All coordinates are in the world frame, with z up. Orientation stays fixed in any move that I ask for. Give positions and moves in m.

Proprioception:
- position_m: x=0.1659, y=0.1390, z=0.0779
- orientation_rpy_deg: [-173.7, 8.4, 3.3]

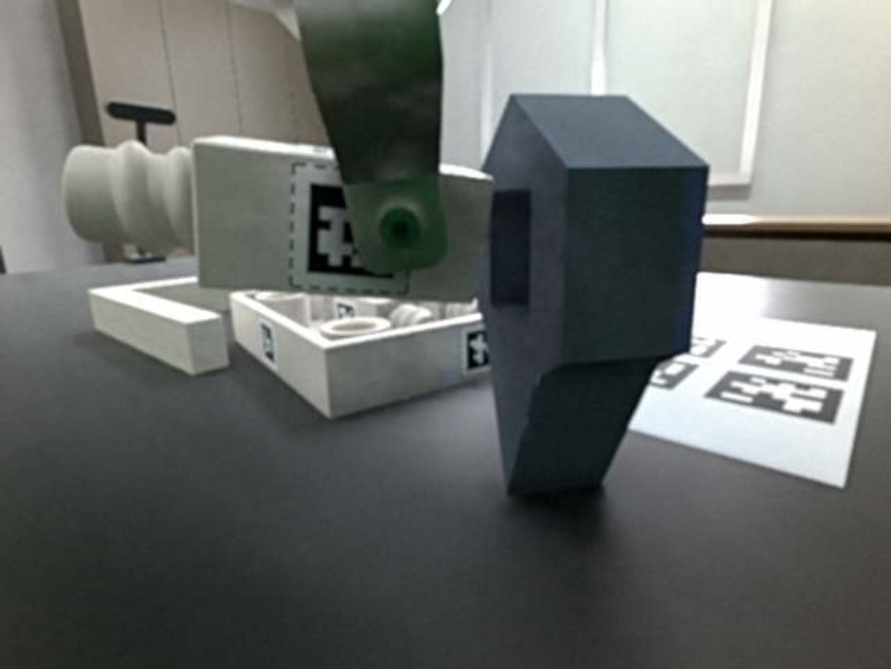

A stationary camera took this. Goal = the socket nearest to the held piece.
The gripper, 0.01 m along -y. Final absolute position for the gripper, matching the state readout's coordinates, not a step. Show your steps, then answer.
Now at x=0.1659, y=0.1390, z=0.0779
Move by x=0.0000, y=-0.0100, z=0.0000
x: 0.1659 + 0.0000 = 0.1659
y: 0.1390 - 0.0100 = 0.1290
z: 0.0779 + 0.0000 = 0.0779
Answer: x=0.1659, y=0.1290, z=0.0779
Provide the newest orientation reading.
[-173.7, 8.4, 3.3]
